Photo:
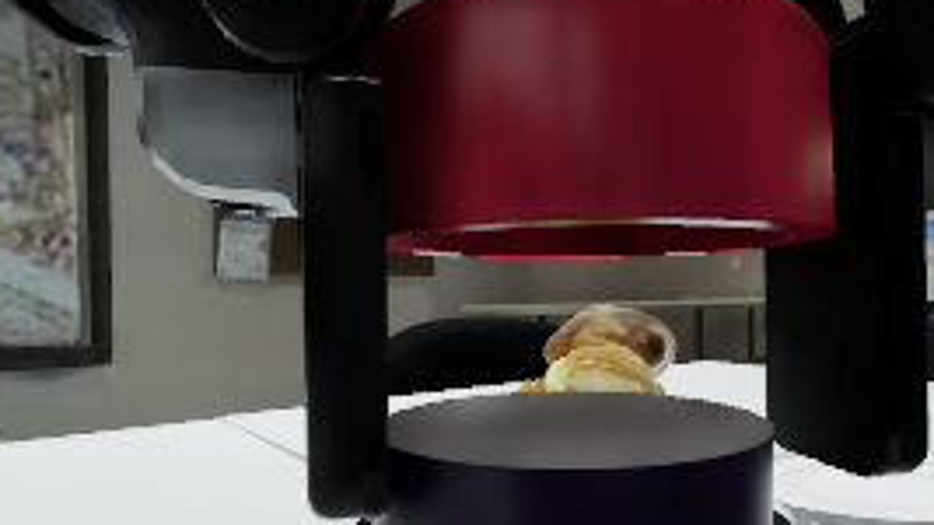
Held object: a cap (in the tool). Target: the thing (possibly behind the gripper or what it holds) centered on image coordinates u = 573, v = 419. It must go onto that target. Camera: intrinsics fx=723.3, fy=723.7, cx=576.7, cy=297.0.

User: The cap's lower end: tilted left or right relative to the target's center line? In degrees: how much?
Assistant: right, 1°
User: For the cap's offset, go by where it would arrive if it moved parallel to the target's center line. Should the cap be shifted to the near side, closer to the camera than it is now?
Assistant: Yes
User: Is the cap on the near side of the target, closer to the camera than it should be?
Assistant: No
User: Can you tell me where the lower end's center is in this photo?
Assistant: (598, 244)
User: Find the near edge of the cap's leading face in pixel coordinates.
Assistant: (603, 218)
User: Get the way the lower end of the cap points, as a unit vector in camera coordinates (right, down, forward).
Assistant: [0.02, 1.00, -0.01]
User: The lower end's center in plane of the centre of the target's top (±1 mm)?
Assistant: no
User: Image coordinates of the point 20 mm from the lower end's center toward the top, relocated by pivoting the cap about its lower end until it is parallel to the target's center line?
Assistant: (598, 66)
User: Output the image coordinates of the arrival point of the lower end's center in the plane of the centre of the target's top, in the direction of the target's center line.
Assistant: (598, 412)
